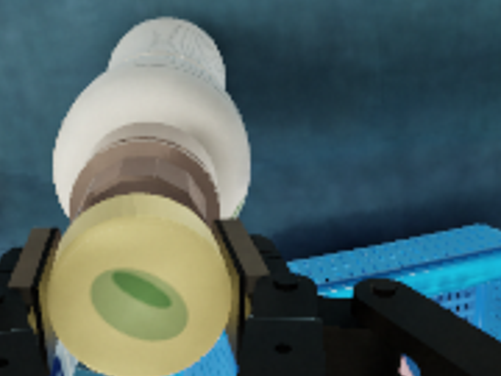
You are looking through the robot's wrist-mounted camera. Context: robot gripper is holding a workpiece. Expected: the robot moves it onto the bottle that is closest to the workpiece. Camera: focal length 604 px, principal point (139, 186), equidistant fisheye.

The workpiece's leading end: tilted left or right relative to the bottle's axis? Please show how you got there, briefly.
Leading end at (137, 271)
10 mm back along its center line: (138, 289)
If it were straight, that would be at (134, 293)
The difference has a component of 3.7 px right
At about 4.43 px/mm, that's 3.7 / 4.43 = 0.8 mm
Its tail end leans asin(0.8 / 10) = 5° that way, so its leading end points left
So: Left
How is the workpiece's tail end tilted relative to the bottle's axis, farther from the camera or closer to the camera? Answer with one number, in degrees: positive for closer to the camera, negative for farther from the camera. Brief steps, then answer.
If it were straight, the workpiece would be seen about 30° from end-on
It's seen about 24° from end-on
Its tail end leans 30 - 24 = 6° closer to the camera, so its leading end points farther from the camera
So: 6
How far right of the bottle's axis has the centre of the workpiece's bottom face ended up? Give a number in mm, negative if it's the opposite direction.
0.7
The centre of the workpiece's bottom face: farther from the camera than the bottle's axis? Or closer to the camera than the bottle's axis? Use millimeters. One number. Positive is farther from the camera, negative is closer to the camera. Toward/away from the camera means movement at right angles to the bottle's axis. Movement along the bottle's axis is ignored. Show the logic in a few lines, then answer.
Leading end at (137, 271), bottle at (140, 238)
Gap along the axis ≈ 9.7 mm
Pushed straight on, it lands at (140, 252)
Its miss has a component of 14.5 px farther from the camera
Scale that way ≈ 3.49 px/mm
Offset = 14.5 / 3.49 = 4.2 mm
So: 4.2
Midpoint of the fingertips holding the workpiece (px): (137, 266)
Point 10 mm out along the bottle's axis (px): (137, 257)
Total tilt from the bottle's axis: 8 degrees
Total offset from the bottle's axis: 4.2 mm
